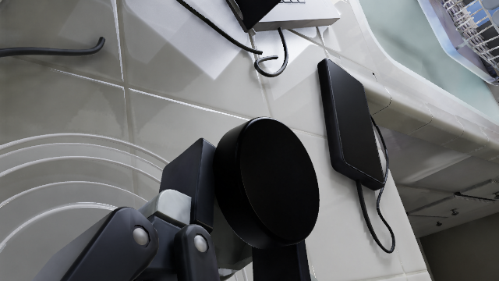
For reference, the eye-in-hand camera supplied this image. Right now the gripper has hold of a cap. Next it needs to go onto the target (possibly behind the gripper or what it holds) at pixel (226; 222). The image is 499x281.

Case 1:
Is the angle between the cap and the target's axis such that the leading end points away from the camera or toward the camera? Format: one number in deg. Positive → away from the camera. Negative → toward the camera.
-0.8
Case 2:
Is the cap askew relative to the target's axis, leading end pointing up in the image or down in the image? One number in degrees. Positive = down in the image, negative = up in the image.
-8.3
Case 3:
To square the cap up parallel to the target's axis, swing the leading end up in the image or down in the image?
Down
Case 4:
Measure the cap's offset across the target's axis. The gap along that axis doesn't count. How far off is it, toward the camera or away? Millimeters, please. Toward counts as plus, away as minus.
+7.3 mm
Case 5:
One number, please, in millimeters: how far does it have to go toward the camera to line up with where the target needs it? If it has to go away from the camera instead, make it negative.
-7.3 mm
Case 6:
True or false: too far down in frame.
False
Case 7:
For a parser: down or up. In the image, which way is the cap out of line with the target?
up
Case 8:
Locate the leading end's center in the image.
(257, 185)
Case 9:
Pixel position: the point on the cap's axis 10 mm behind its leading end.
(279, 178)
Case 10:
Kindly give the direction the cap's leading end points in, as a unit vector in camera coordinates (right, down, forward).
[-0.73, 0.31, 0.61]
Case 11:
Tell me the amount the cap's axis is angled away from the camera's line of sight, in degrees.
51.2 degrees
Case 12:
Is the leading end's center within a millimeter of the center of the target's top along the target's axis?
No
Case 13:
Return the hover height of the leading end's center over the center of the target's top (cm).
3.07 cm
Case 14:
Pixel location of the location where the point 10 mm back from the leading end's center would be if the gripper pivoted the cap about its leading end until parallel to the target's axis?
(277, 174)
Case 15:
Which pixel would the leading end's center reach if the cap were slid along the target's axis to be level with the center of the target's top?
(207, 213)
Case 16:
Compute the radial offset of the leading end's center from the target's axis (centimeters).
1.01 cm
